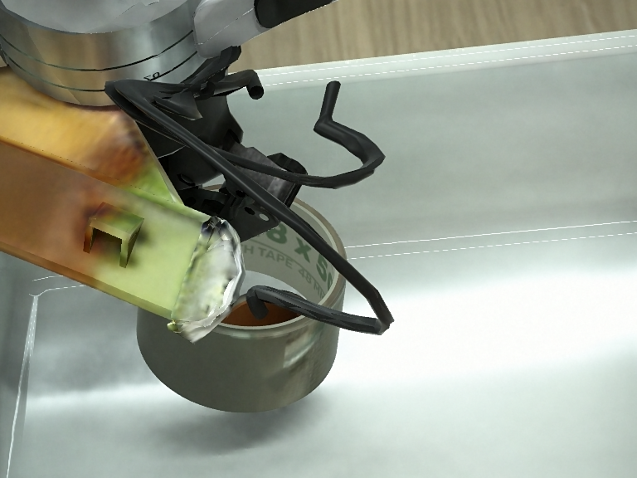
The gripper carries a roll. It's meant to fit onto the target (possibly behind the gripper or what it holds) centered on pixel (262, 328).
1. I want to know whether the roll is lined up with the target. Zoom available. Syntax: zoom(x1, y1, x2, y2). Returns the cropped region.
zoom(70, 138, 410, 478)
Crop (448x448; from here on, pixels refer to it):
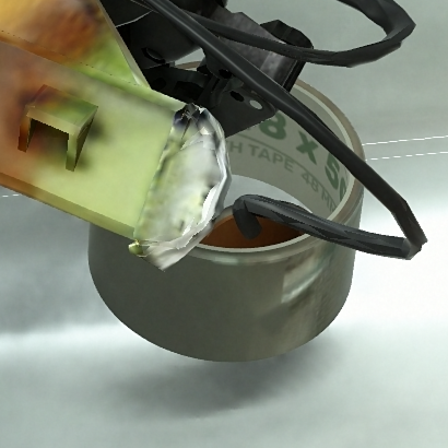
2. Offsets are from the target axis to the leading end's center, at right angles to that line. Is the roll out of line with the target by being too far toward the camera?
Yes
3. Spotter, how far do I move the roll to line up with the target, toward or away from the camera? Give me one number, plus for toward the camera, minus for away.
-12.1 mm
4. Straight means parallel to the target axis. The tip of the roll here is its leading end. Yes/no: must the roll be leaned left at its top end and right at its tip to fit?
yes
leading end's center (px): (220, 259)
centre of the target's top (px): (253, 250)
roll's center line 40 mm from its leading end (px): (228, 173)
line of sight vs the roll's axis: 42 deg
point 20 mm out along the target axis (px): (244, 209)
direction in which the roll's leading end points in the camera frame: [-0.09, 0.70, 0.71]
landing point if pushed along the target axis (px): (226, 285)
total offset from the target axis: 16.5 mm
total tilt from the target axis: 13 deg
